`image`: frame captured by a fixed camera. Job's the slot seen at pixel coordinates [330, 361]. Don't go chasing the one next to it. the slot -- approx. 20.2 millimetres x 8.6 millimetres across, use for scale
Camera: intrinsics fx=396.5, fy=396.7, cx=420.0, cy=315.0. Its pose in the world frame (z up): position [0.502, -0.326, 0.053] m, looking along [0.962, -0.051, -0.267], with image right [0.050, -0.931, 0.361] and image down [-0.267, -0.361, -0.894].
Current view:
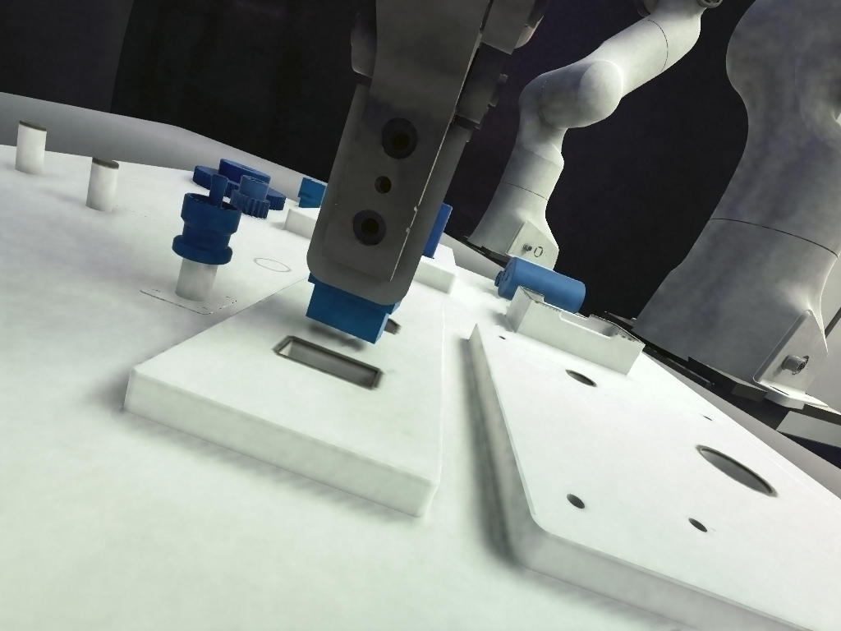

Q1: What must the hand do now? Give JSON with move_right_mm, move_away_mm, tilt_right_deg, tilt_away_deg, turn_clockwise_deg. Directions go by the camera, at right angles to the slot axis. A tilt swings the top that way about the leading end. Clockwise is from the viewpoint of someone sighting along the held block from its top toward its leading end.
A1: {"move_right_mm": -0.5, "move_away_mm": -14.0, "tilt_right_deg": 0, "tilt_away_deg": 0, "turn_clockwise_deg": -4}
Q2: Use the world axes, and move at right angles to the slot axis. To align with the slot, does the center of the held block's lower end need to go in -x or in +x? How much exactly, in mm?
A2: -x, 13.9 mm
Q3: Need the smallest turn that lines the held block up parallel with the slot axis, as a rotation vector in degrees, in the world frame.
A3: [0, 0, 0]
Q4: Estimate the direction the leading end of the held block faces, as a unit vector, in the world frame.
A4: [0.00, 0.00, -1.00]
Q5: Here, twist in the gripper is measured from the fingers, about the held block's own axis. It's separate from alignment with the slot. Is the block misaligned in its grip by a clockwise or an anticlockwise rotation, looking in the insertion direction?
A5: Clockwise
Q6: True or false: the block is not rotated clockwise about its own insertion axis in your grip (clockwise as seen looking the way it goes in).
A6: False
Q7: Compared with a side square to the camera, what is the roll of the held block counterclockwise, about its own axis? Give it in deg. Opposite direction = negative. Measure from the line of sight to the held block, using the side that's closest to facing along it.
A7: -11.4
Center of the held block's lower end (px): [344, 326]
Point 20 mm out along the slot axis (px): [360, 274]
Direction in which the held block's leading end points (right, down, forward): [-0.36, 0.89, 0.27]
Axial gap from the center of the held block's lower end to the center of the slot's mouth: 3.1 mm
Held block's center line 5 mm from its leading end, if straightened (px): [350, 308]
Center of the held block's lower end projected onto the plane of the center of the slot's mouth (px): [340, 337]
